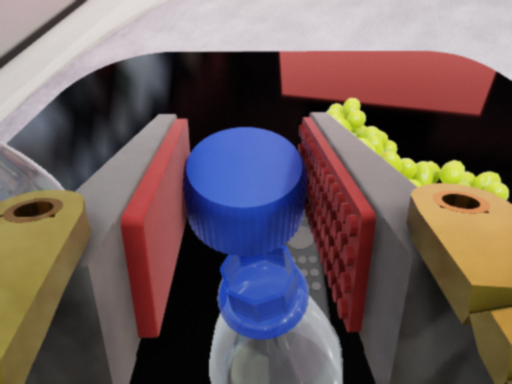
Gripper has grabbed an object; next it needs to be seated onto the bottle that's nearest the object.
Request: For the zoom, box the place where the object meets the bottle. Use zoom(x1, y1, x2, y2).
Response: zoom(110, 110, 340, 340)
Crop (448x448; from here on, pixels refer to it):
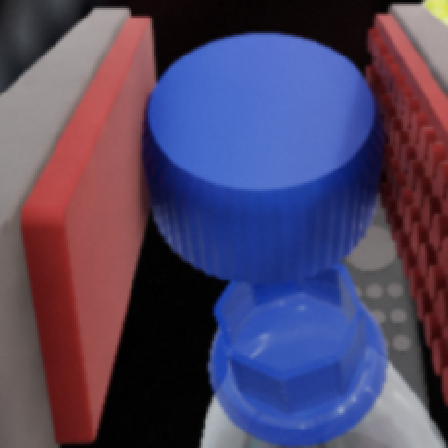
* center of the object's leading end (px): [264, 190]
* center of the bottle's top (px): [288, 309]
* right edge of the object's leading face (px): [374, 176]
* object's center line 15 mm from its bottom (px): [261, 110]
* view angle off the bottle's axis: 31°
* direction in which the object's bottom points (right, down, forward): [0.00, 0.68, 0.74]
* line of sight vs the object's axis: 40°
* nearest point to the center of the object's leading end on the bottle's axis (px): [265, 189]
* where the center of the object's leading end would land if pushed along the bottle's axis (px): [287, 310]

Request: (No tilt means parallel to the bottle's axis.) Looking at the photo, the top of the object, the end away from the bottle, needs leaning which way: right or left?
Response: left

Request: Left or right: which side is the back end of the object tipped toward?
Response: Right
